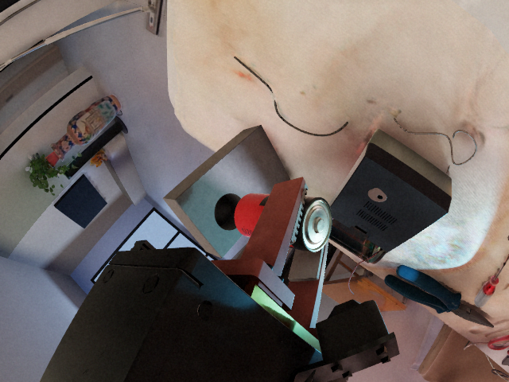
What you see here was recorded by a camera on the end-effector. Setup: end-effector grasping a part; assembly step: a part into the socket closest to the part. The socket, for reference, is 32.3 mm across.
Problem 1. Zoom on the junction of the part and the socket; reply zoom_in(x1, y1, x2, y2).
zoom_in(180, 100, 370, 290)
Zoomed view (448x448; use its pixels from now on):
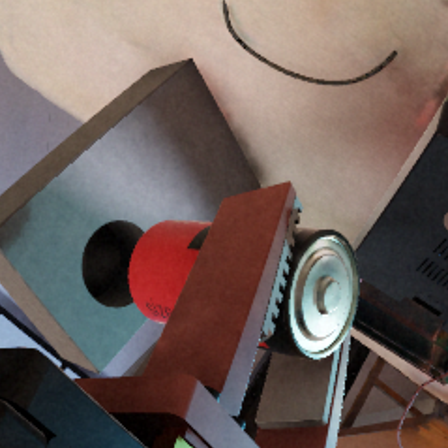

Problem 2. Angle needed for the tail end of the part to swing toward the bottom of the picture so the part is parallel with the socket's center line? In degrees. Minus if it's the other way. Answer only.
-0.6

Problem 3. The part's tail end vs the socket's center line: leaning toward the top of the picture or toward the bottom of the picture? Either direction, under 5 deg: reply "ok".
ok

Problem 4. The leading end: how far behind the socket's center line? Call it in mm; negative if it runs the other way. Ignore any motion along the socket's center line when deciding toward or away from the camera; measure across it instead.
-9.3

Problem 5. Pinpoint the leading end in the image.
x=169, y=271

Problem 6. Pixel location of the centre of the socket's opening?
x=119, y=264

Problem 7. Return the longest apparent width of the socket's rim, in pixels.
88 px

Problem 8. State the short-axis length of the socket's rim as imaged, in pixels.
72 px

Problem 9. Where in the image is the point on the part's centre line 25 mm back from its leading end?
x=228, y=281

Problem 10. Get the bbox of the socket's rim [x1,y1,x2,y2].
[81, 220, 153, 307]

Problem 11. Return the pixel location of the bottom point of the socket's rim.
x=113, y=307

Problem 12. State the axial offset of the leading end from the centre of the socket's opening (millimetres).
40.3 mm

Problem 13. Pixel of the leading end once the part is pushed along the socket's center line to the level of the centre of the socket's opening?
x=98, y=261

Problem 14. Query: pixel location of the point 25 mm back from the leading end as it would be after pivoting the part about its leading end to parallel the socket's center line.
x=227, y=279
